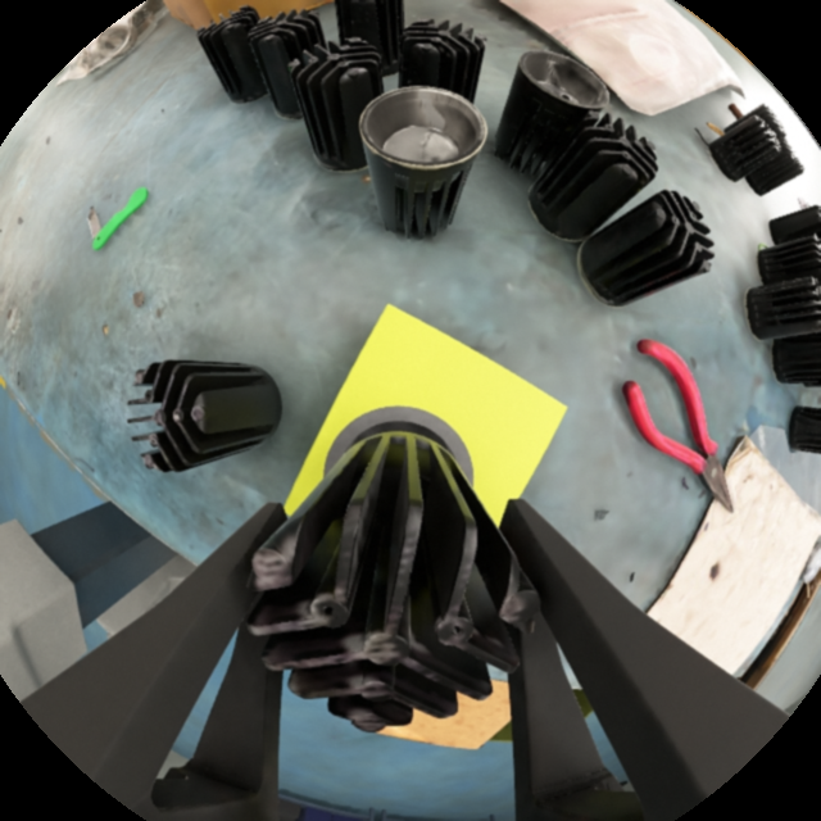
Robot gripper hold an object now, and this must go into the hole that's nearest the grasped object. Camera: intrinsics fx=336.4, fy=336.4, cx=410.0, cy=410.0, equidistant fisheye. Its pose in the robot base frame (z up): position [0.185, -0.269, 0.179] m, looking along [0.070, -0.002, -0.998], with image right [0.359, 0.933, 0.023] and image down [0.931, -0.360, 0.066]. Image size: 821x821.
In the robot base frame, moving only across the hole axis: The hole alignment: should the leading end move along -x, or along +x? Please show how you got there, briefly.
Move right ≈ 0.0 mm, along [0.40, 0.91, 0.00]
Move farther from the camera ≈ -0.9 mm, along [0.91, -0.40, 0.00]
x: 0.0 × 0.4 + -0.9 × 0.91 = -0.8 mm
=> -x

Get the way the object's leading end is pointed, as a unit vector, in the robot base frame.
[0.05, -0.01, -1.00]

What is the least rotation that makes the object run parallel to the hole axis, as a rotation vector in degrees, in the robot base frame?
[1, 3, 0]

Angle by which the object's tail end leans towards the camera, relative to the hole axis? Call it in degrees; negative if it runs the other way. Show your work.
If it were straight, the object would be seen about 19° from end-on
It's seen about 17° from end-on
Its tail end leans 19 - 17 = 2° closer to the camera, so its leading end points farther from the camera
=> 2

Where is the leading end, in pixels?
(397, 502)

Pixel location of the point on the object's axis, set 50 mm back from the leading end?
(392, 570)

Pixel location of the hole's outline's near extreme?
(401, 421)

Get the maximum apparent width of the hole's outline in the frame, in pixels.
122 px

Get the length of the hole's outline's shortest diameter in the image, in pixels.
116 px

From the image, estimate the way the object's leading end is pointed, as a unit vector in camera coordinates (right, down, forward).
[-0.02, -0.02, 1.00]

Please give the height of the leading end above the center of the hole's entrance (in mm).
22.4 mm

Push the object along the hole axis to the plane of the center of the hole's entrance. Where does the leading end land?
(398, 484)

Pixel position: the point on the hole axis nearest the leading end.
(397, 499)
